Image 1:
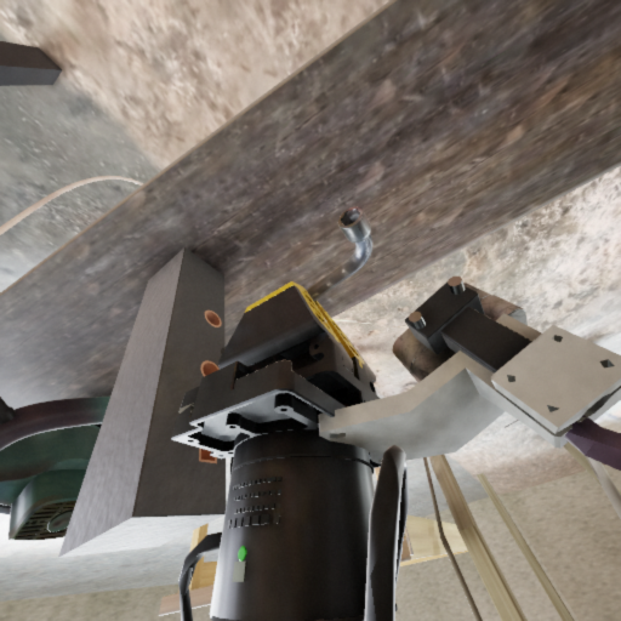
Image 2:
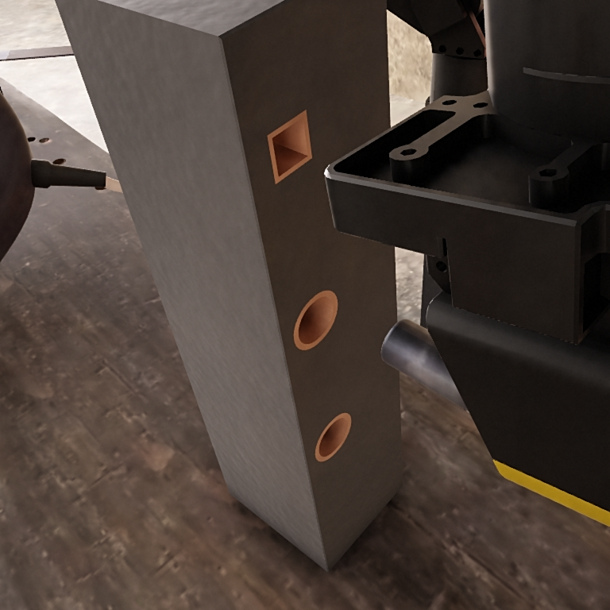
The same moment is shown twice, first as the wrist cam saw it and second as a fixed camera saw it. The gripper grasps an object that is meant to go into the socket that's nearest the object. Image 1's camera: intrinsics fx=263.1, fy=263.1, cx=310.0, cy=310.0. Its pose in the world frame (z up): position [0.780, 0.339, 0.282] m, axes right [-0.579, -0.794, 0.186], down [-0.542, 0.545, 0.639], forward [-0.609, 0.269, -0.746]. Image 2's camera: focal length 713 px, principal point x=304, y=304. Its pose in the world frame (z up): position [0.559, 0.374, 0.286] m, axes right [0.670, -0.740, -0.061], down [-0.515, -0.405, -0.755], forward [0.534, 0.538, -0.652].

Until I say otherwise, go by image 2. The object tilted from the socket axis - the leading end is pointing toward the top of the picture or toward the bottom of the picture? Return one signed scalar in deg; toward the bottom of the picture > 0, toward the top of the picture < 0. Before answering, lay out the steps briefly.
Leading end at x=394, y=339
10 mm back along its center line: x=423, y=355
If it were straight, that would be at x=423, y=355
The difference has a component of 0.2 px toward the bottom of the picture
At about 3.64 px/mm, that's 0.2 / 3.64 = 0.1 mm
Its rear end leans asin(0.1 / 10) = 1° that way, so its leading end points toward the top of the picture
So: -1
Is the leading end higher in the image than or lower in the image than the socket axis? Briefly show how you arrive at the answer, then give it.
Leading end at x=394, y=339, socket at x=316, y=320
Gap along the axis ≈ 24.5 mm
Pushed straight in, it lands at x=328, y=304
Its miss has a component of 19.9 px toward the top of the picture
Scale that way ≈ 3.34 px/mm
Offset = 19.9 / 3.34 = 6.0 mm
So: higher
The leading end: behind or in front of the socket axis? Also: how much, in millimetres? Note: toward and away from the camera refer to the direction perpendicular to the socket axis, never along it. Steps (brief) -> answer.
Image 2: leading end at x=394, y=339, socket at x=316, y=320
Image 1: leading end at x=227, y=355, socket at x=211, y=371
Let g be the gap along the axis, d the offset away from image 2's camera, and s the offset downward in image 2
s ≈ -6.0 mm
In image 2 it looks 21.9 mm out along the axis: 0.86 g + 0.52 d + 0.01 s = 21.9
In image 1 it looks -3.1 mm across the axis (down is positive): -0.98 d + 0.22 s = -3.1
Solving: g = 24.4 mm, d = 1.8 mm
So: behind, 1.8 mm
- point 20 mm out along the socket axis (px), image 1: x=229, y=359
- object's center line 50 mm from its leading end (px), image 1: x=277, y=318
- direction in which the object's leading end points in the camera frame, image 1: [-0.78, 0.56, 0.26]
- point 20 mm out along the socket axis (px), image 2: x=369, y=349
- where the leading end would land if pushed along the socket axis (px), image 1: x=204, y=371
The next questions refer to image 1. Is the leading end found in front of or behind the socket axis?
in front
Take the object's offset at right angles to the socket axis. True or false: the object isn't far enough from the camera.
True
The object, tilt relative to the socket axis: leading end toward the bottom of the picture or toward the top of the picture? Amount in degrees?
down, 1°
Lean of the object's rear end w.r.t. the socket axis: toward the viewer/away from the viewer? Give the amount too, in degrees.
away, 1°
